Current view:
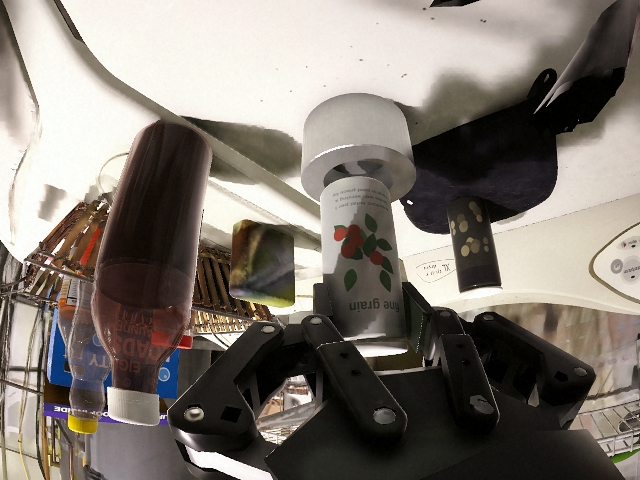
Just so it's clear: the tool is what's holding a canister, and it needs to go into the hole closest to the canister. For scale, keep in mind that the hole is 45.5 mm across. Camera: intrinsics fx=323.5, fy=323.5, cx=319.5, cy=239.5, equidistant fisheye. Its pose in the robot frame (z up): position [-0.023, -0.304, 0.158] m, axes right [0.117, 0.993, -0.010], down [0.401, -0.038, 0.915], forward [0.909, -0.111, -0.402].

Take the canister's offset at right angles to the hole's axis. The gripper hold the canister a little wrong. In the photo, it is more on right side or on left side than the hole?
Left side
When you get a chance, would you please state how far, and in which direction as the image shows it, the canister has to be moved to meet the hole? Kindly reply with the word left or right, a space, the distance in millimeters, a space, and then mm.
right 3.0 mm
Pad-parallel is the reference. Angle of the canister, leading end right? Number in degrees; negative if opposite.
1
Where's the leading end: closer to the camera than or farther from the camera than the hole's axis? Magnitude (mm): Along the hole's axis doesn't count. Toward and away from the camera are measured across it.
closer, 8.1 mm
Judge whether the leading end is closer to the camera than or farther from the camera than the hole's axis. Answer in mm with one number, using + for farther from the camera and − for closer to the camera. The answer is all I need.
-8.1
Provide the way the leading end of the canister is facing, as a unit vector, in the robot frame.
[0.01, -0.02, -1.00]
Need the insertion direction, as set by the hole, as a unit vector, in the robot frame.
[0.00, 0.00, -1.00]
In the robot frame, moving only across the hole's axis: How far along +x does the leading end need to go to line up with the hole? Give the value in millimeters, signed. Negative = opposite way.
8.0
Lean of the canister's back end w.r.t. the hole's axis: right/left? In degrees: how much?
right, 1°
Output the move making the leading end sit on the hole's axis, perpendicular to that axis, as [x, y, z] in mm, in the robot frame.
[8.0, 3.1, 0.0]
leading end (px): (354, 194)
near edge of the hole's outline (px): (357, 160)
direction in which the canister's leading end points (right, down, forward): [-0.01, -0.91, 0.41]
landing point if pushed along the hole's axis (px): (353, 175)
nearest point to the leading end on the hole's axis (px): (360, 201)
